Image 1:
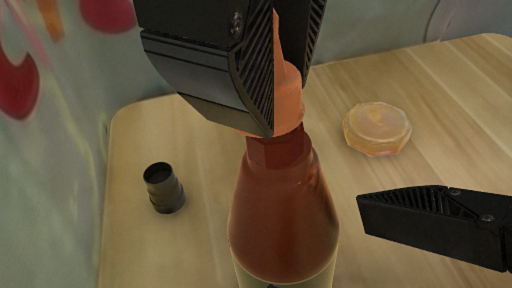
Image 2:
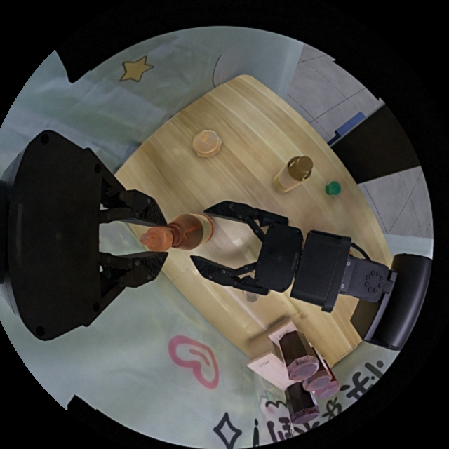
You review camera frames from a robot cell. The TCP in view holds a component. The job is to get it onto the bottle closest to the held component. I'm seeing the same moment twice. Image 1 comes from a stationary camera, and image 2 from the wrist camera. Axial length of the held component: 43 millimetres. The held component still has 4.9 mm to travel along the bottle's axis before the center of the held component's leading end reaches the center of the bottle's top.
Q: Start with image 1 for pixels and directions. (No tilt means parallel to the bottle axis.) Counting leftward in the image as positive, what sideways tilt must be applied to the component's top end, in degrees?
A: 2.7°

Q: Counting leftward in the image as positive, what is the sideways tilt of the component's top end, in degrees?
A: -2.7°

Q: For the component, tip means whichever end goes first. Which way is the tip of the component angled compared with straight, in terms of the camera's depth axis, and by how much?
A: Toward the camera, 5.5°

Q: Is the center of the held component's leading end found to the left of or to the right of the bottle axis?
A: Left

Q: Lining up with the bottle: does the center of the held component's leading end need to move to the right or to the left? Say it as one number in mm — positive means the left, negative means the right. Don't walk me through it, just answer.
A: -3.6

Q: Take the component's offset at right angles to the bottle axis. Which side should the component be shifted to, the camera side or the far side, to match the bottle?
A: The camera side, 1.6 mm.
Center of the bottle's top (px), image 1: [273, 123]
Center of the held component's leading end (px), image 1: [263, 112]
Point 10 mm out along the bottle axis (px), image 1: [272, 104]
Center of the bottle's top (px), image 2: [165, 238]
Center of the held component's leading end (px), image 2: [161, 238]
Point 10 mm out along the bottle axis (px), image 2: [162, 239]
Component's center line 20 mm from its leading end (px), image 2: [153, 238]
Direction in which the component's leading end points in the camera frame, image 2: [0.08, 0.08, 0.99]
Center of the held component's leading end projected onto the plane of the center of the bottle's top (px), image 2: [162, 238]
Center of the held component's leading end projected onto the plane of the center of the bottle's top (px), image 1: [264, 121]

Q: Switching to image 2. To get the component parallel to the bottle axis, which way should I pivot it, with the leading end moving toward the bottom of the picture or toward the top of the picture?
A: Up

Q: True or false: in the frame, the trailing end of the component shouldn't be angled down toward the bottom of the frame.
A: False
